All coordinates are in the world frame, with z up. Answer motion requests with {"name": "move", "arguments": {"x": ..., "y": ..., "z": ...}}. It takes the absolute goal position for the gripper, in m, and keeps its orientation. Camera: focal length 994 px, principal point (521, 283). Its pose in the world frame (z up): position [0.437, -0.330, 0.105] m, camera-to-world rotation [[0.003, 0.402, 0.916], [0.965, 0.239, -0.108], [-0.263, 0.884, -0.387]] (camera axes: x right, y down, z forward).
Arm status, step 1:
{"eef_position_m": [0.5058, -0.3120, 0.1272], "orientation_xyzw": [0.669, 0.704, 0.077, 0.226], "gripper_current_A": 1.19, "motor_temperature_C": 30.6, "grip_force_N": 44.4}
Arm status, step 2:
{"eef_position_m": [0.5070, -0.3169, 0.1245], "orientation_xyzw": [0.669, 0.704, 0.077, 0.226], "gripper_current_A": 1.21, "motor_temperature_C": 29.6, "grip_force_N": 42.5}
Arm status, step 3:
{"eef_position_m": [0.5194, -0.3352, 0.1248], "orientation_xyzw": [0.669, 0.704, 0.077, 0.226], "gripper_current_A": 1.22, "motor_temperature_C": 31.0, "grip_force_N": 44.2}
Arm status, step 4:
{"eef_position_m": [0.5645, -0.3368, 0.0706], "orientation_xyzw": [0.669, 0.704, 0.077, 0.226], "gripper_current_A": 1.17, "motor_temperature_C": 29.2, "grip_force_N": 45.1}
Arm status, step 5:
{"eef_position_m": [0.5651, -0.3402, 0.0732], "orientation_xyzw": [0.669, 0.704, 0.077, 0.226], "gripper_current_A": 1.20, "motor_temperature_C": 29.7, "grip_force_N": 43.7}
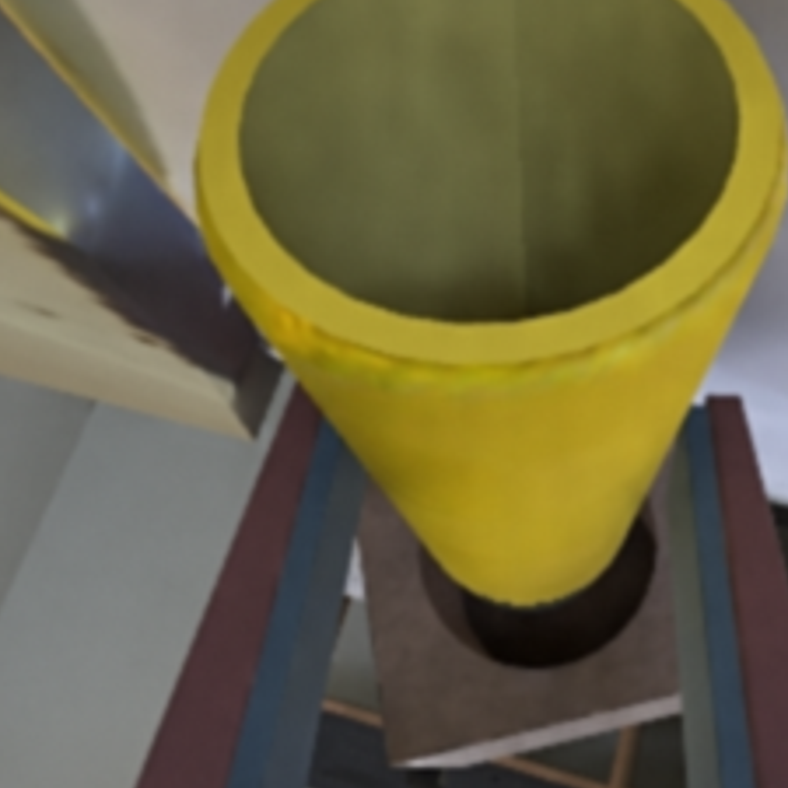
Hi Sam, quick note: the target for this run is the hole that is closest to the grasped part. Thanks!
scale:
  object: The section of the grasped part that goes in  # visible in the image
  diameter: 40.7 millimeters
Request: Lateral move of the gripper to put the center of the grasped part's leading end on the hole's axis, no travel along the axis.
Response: {"name": "move", "arguments": {"x": 0.5649, "y": -0.3388, "z": 0.0752}}

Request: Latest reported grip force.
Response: 43.7 N

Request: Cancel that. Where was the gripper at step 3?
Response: [0.5194, -0.3352, 0.1248]

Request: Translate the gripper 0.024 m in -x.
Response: {"name": "move", "arguments": {"x": 0.5411, "y": -0.3402, "z": 0.0732}}
